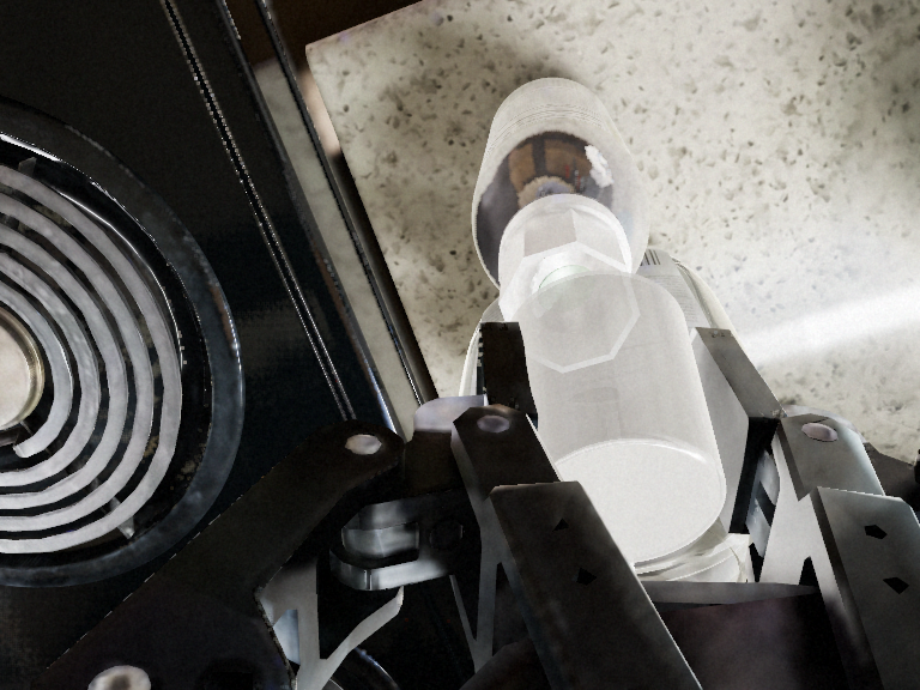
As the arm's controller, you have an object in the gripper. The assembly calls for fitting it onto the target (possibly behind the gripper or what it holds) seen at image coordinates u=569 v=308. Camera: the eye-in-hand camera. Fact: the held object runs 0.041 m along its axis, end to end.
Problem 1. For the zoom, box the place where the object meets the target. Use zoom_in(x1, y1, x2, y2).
zoom_in(400, 120, 880, 600)
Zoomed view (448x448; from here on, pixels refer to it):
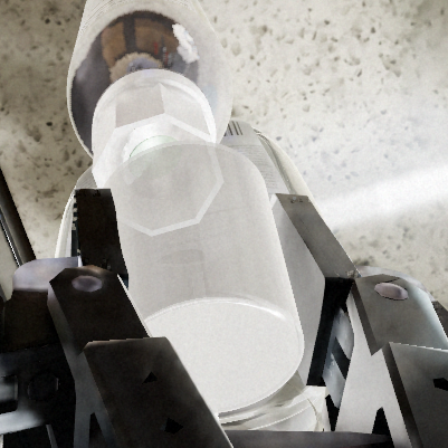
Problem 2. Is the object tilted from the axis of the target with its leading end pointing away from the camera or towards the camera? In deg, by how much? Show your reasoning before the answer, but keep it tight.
If it were straight, the object would be seen about 23° from end-on
It's seen about 42° from end-on
Its back end leans 42 - 23 = 19° away from the camera, so its leading end points towards the camera
Final answer: towards, 19°
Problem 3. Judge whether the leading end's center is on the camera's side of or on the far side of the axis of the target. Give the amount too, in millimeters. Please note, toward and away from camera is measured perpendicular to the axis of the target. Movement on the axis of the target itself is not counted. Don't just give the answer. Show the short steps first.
Leading end at (181, 207), target at (157, 176)
Gap along the axis ≈ 15.6 mm
Pushed straight on, it lands at (177, 181)
Its miss has a component of 8.5 px away from the camera
Scale that way ≈ 4.07 px/mm
Offset = 8.5 / 4.07 = 2.1 mm
Final answer: far side, 2.1 mm
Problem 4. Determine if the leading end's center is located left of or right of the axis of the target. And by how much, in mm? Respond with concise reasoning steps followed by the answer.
Leading end at (181, 207), target at (157, 176)
Gap along the axis ≈ 15.6 mm
Pushed straight on, it lands at (177, 181)
Its miss has a component of 18.5 px right
Scale that way ≈ 4.4 px/mm
Offset = 18.5 / 4.4 = 4.2 mm
Final answer: right, 4.2 mm
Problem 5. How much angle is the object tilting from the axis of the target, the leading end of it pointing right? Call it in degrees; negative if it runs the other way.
-1
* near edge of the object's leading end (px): (173, 141)
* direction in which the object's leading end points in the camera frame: [-0.01, -0.66, 0.75]
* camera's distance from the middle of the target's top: 19.2 cm
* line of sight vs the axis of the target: 20°
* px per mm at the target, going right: 4.4
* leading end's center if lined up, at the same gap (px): (160, 201)
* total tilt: 19°
